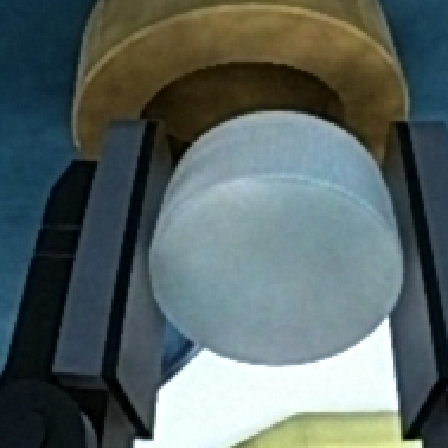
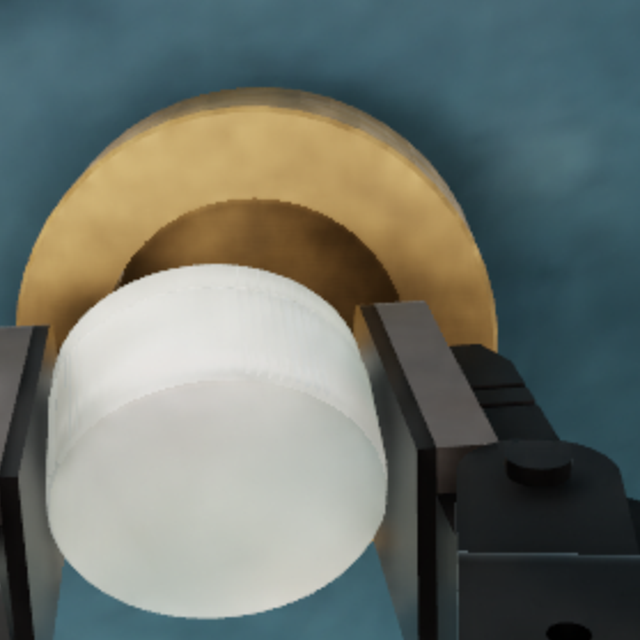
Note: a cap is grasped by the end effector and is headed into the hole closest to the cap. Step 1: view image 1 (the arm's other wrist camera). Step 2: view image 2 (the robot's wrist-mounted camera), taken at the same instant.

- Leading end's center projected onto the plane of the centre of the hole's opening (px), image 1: (268, 135)

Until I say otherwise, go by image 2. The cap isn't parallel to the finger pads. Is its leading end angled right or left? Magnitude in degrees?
1° left
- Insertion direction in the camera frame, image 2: [0.04, -0.24, 0.97]
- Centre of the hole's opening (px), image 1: (242, 136)
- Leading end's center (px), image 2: (208, 386)

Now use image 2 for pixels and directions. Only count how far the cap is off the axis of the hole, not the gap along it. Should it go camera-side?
Yes.

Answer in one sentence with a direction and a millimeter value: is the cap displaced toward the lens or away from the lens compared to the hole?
It is displaced 0.8 mm away from the lens.
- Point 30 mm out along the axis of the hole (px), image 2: (239, 447)
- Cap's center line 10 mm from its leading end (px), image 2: (214, 457)
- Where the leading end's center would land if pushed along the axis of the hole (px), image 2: (217, 348)
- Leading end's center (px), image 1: (277, 207)

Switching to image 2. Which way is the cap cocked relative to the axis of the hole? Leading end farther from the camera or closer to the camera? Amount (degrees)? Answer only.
22° closer
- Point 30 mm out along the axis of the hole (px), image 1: (260, 321)

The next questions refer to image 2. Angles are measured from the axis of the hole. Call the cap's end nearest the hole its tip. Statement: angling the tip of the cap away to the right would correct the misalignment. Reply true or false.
true

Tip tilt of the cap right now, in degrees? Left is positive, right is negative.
+11°
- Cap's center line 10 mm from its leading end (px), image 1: (276, 252)
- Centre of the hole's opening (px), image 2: (255, 347)
